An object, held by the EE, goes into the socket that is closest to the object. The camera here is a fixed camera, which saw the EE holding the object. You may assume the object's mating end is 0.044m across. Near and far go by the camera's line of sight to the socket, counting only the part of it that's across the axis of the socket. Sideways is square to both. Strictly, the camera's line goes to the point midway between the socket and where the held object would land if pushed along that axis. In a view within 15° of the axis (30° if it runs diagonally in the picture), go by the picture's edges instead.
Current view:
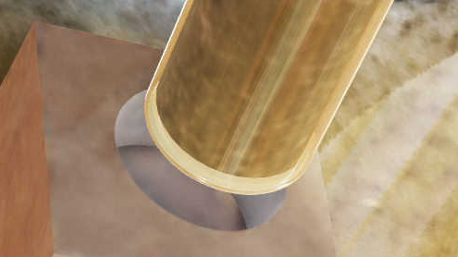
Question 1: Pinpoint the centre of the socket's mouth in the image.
(201, 157)
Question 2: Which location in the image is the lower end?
(225, 132)
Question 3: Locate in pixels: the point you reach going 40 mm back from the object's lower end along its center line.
(278, 20)
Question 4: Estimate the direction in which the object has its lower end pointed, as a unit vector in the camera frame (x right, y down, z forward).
[-0.29, 0.64, 0.71]
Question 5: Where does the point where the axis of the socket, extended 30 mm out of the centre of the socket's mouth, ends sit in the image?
(251, 77)
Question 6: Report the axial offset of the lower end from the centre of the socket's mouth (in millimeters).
4 mm
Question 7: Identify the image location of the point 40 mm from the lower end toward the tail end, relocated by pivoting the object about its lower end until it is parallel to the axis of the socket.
(294, 24)
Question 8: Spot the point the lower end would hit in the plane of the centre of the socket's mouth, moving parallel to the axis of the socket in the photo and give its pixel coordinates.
(219, 143)
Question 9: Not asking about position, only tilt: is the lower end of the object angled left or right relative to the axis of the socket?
right
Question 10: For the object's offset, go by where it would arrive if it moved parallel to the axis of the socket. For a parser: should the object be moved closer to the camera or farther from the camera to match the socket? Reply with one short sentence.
It should be moved closer to the camera.
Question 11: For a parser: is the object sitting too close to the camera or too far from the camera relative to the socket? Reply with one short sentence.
It is too far from the camera.
